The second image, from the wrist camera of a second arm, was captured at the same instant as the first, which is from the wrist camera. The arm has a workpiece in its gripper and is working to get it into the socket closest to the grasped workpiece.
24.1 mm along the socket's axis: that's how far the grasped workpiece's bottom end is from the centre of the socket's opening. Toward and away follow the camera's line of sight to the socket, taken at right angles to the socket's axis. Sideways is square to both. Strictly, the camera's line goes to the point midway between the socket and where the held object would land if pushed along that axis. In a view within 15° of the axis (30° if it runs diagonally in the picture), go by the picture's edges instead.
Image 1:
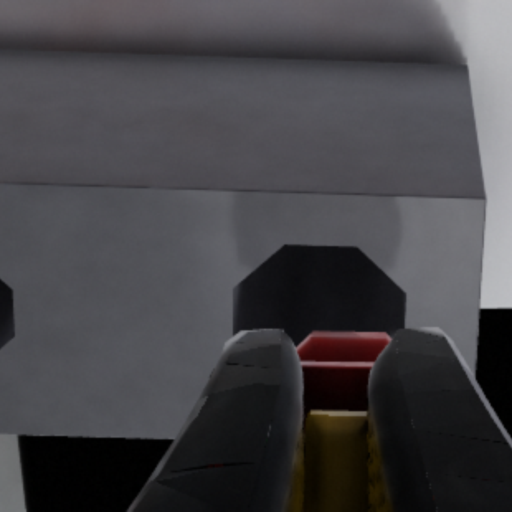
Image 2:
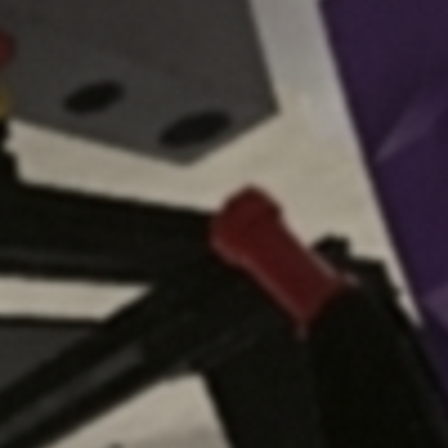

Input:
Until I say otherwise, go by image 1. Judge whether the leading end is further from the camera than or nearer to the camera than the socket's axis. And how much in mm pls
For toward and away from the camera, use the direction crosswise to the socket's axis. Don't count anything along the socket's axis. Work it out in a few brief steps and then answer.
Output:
Image 1: leading end at (347, 420), socket at (319, 322)
Image 2: leading end at (236, 213), socket at (195, 129)
Let g be the gap along the axis, d the offset away from image 1's camera, and s the offset to the right in image 1
s ≈ 4.0 mm
In image 1 it looks 10.1 mm out along the axis: 0.52 g + 0.85 d - 0.02 s = 10.1
In image 2 it looks 23.3 mm out along the axis: 0.94 g + 0.17 d + 0.31 s = 23.3
Solving: g = 24.0 mm, d = -2.7 mm
Answer: 2.7 mm nearer

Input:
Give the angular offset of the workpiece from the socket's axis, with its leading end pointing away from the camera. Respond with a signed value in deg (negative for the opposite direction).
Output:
28

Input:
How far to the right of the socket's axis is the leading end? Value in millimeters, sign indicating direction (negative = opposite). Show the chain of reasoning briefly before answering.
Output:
Leading end at (347, 420), socket at (319, 322)
Gap along the axis ≈ 24.1 mm
Pushed straight in, it lands at (352, 304)
Its miss has a component of 32.4 px to the right
Scale that way ≈ 8.02 px/mm
Offset = 32.4 / 8.02 = 4.0 mm
Answer: 4.0
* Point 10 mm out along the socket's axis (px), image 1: (315, 367)
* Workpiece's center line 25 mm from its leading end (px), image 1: (343, 456)
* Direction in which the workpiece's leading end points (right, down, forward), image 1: [-0.02, 0.16, 0.99]
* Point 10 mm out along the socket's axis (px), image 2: (205, 165)
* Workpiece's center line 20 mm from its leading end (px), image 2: (283, 262)
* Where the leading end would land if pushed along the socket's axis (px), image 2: (210, 128)

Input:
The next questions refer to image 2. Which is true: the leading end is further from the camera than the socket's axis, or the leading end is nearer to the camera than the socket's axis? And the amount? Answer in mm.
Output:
2.3 mm further
